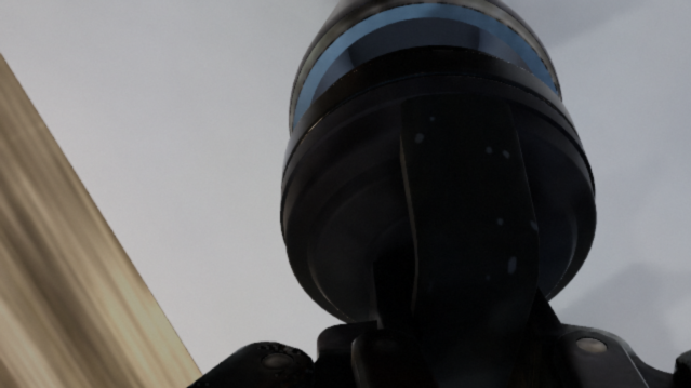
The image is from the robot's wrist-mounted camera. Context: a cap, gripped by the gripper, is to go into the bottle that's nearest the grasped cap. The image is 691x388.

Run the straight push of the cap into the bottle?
Not yet. Tilt the cap's back end 22 degrees toward the viewer, pivoting on its leading end. Then guide it straight in.

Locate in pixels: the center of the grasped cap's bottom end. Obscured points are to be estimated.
(426, 157)

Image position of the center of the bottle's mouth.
(426, 140)

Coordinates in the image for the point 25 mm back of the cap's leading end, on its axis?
(436, 222)

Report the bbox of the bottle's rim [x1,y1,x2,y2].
[305, 17, 549, 251]

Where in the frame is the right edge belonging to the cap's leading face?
(556, 139)

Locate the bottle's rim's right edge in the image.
(550, 124)

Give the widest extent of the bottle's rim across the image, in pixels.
246

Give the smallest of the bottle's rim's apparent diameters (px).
232

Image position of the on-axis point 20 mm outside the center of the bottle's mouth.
(428, 162)

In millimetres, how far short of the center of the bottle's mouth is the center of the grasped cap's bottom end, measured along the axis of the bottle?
15.0 mm

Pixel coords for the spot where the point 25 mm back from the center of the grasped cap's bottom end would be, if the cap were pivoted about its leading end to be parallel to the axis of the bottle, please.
(430, 189)

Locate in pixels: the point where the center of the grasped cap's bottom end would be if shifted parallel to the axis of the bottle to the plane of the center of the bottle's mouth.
(424, 142)

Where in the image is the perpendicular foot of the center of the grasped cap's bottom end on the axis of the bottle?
(428, 156)
